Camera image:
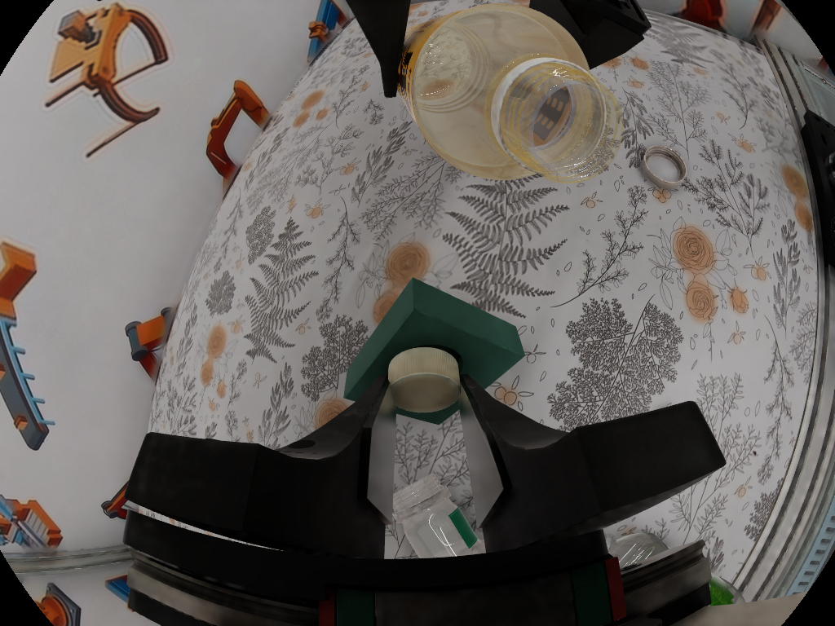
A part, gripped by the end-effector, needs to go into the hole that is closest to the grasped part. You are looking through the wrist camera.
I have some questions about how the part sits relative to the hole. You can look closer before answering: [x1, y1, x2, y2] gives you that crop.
[370, 280, 510, 420]
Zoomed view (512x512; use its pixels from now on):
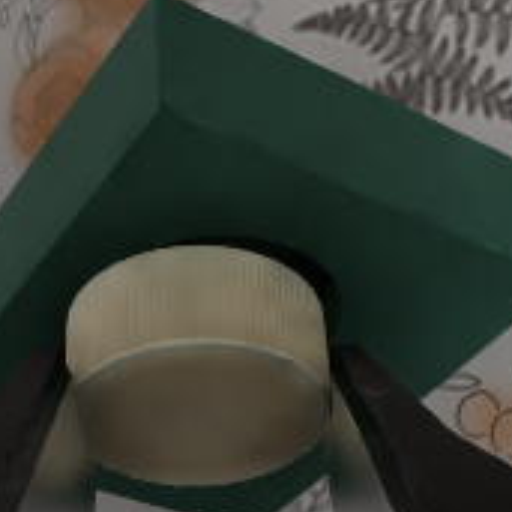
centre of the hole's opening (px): (217,319)
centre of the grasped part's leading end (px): (195,328)
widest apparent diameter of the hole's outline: 250 px
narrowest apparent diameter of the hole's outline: 154 px
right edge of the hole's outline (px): (341,311)
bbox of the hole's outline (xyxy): [92, 235, 341, 390]
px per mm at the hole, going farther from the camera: 4.9
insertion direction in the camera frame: [-0.03, -0.67, 0.74]
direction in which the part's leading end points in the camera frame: [-0.01, -0.68, 0.73]
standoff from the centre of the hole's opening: 0.005 m
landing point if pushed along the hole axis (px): (194,298)
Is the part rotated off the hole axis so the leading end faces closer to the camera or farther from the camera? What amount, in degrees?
0°
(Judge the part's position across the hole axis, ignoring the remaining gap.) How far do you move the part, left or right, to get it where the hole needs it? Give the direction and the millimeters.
3 mm right
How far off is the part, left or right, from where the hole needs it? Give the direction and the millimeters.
3 mm left
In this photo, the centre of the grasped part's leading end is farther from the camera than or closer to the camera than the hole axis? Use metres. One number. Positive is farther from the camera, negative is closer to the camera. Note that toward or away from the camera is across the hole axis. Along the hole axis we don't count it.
-0.004
